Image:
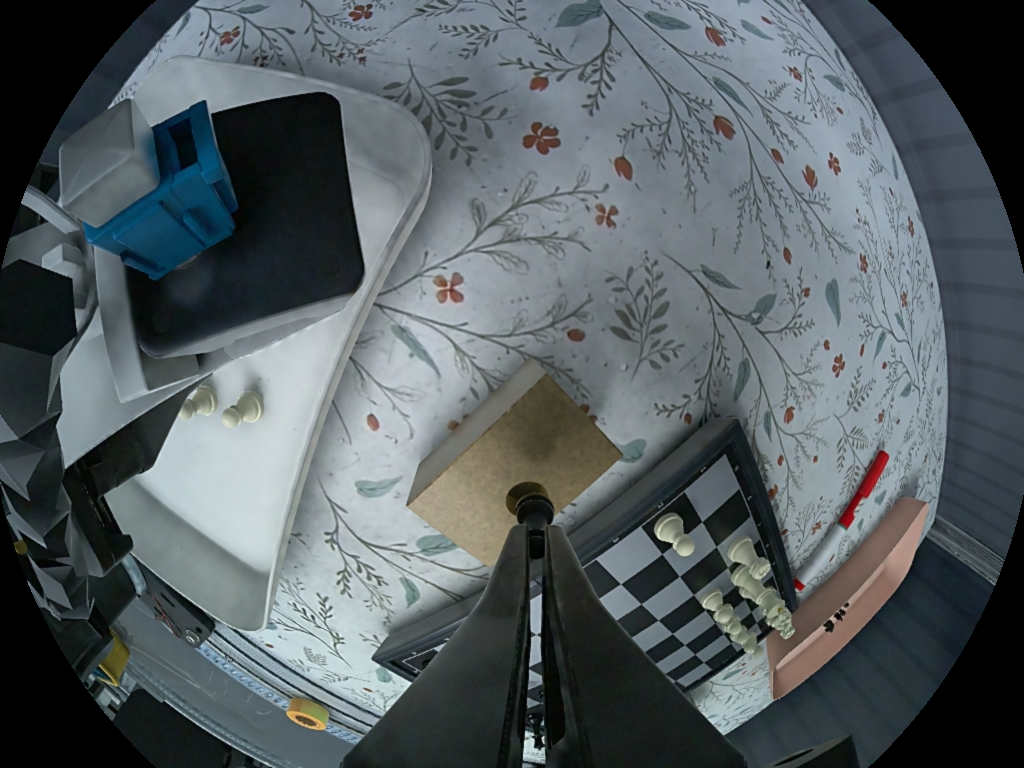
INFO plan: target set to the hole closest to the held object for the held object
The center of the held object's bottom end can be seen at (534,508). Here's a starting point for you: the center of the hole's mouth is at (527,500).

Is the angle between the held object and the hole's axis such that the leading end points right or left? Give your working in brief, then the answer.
Leading end at (534,508)
20 mm back along its center line: (535,546)
If it were straight, that would be at (545,546)
The difference has a component of 9.6 px left
At about 3.68 px/mm, that's 9.6 / 3.68 = 2.6 mm
Its back end leans asin(2.6 / 20) = 7° that way, so its leading end points right
=> Right

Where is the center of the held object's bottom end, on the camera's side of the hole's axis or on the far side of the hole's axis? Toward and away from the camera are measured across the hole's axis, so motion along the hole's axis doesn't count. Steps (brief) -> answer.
Leading end at (534,508), hole at (527,500)
Gap along the axis ≈ 17.9 mm
Pushed straight in, it lands at (527,482)
Its miss has a component of 17.7 px towards the camera
Scale that way ≈ 2.29 px/mm
Offset = 17.7 / 2.29 = 7.7 mm
=> Camera's side

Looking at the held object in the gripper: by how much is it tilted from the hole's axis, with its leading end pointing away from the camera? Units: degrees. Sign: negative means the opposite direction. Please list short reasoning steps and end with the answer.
Leading end at (534,508)
20 mm back along its center line: (535,546)
If it were straight, that would be at (545,546)
The difference has a component of 2.4 px towards the camera
At about 2.71 px/mm, that's 2.4 / 2.71 = 0.9 mm
Its back end leans asin(0.9 / 20) = 3° that way, so its leading end points away from the camera
=> 3

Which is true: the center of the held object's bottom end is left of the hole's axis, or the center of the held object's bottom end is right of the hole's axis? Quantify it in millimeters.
Right, 1.8 mm

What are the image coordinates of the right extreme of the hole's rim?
(548,494)

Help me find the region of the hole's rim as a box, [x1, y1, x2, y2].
[505, 481, 548, 517]

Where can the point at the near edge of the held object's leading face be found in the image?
(530,492)

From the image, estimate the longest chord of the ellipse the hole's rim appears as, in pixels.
44 px

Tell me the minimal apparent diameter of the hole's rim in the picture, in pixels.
36 px

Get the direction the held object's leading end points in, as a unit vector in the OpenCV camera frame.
[0.04, -0.22, 0.98]

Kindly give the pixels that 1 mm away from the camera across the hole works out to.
2.2

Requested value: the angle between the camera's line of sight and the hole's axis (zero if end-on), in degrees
33°
